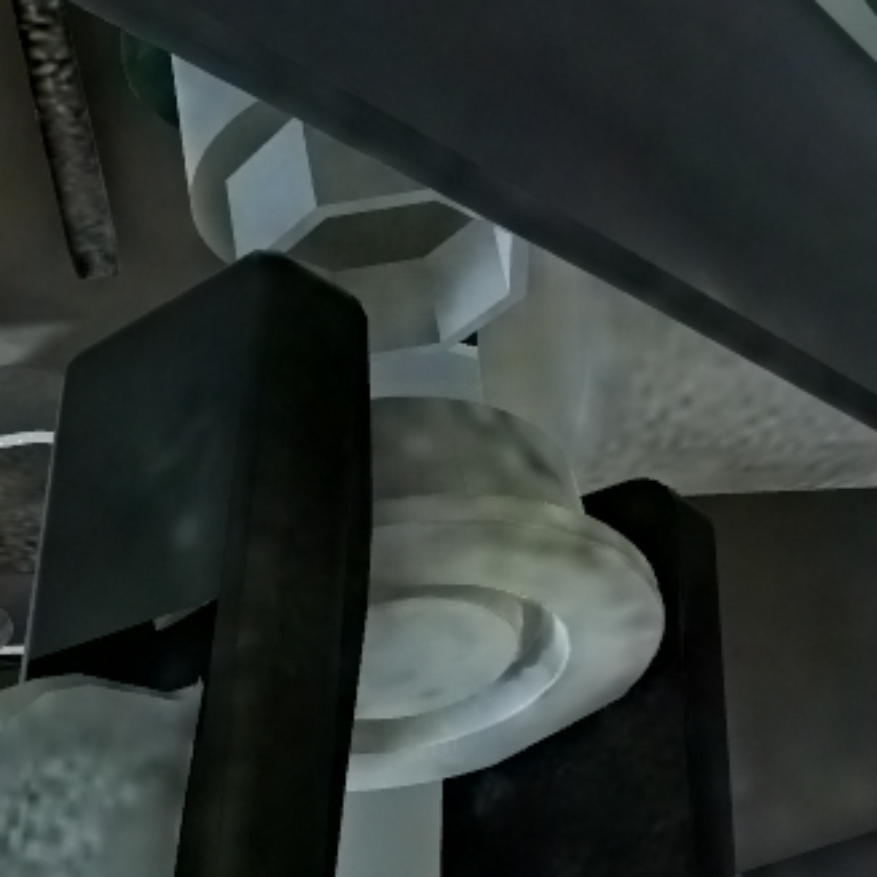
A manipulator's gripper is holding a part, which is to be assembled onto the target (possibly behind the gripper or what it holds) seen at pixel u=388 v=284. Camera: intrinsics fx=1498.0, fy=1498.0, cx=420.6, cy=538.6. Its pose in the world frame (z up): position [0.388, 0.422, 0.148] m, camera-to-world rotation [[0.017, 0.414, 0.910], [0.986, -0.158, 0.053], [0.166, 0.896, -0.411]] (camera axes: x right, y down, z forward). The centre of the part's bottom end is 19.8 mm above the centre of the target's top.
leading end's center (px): [375, 523]
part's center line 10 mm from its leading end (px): [397, 647]
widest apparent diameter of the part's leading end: 409 px
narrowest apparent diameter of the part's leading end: 228 px
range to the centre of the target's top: 11.5 cm
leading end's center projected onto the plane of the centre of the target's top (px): [335, 288]

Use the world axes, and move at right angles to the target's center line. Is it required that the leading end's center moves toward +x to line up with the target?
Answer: yes

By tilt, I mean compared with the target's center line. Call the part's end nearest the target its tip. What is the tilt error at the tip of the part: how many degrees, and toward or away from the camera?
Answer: 9° away from the camera

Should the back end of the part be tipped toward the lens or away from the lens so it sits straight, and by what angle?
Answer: Away from the lens, 9°

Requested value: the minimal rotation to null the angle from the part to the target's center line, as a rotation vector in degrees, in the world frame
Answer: [0, 9, 0]

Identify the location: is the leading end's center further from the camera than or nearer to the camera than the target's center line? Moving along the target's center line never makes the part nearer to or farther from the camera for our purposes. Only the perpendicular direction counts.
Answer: nearer

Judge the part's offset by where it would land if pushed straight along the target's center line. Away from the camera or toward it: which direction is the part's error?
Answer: Toward the camera.
